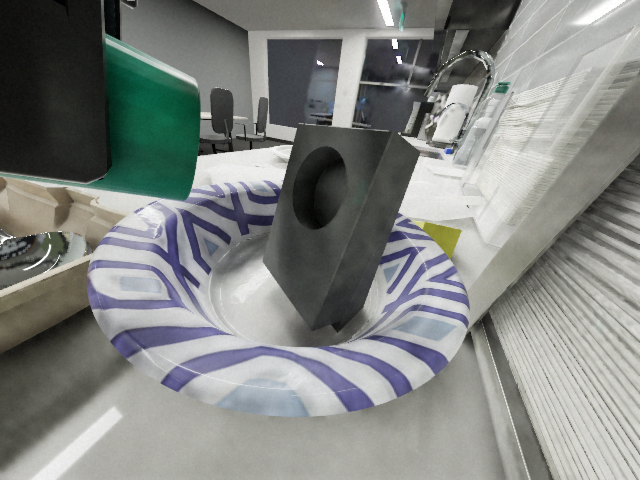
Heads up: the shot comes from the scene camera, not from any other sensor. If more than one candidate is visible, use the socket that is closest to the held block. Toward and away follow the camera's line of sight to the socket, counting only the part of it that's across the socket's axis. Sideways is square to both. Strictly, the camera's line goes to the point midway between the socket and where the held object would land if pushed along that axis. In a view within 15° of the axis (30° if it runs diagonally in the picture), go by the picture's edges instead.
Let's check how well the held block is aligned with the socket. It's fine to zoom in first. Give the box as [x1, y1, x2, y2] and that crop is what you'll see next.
[40, 0, 380, 340]
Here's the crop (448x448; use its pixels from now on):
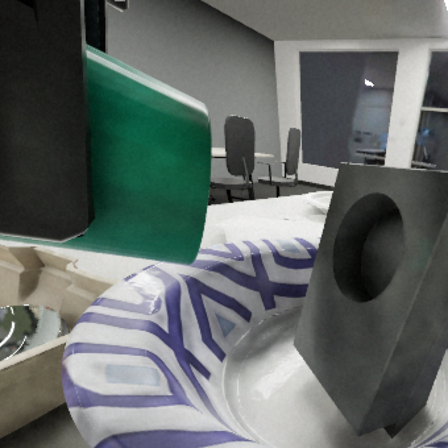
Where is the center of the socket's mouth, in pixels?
(362, 249)
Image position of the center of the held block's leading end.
(196, 191)
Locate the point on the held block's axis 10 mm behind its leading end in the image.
(128, 170)
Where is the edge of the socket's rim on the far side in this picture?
(334, 240)
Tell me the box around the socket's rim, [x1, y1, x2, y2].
[332, 192, 403, 302]
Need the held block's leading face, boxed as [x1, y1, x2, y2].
[185, 105, 212, 265]
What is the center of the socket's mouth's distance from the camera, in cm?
7.9 cm
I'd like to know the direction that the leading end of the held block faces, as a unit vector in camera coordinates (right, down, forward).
[0.74, 0.03, 0.68]
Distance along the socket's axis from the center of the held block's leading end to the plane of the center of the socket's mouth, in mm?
41.9 mm
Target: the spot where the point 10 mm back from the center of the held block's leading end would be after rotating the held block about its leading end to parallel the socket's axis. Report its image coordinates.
(128, 170)
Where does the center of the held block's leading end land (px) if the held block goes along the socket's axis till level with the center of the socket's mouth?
(357, 239)
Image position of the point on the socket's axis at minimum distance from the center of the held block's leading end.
(197, 205)
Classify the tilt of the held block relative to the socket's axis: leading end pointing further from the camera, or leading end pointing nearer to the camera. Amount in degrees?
1° further
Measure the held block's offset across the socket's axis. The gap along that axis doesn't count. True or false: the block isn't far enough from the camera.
False
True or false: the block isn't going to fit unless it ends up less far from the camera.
True
